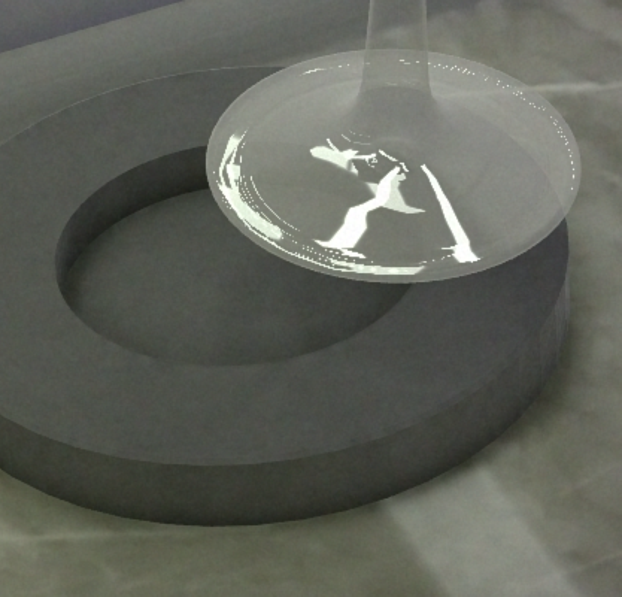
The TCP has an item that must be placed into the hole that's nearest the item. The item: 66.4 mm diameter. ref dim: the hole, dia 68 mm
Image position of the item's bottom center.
(392, 168)
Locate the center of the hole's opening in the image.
(238, 249)
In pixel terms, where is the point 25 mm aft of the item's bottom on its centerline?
(396, 53)
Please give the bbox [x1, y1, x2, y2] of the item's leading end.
[206, 58, 579, 286]
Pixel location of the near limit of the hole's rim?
(243, 365)
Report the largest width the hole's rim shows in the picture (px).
369 px
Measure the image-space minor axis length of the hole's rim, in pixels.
222 px
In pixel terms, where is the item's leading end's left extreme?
(205, 171)
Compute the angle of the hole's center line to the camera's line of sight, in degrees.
53°
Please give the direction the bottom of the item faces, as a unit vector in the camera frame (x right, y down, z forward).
[0.02, 0.77, 0.64]
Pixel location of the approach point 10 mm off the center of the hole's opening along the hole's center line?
(234, 205)
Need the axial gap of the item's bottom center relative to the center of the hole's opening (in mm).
22.6 mm
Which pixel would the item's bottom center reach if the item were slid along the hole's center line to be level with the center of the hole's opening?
(398, 269)
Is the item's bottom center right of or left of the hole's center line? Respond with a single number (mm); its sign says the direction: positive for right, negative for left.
28.8
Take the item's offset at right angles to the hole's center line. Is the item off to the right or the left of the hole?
It's off to the right.
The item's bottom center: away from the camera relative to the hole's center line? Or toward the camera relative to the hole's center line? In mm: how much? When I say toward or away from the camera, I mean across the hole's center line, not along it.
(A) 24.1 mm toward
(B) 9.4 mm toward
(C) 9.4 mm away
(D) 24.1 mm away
B
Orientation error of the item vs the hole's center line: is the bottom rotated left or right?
Left
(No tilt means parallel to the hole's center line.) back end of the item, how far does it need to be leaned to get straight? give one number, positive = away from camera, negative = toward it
+2°
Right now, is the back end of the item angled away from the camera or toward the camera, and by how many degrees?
Toward the camera, 2 degrees
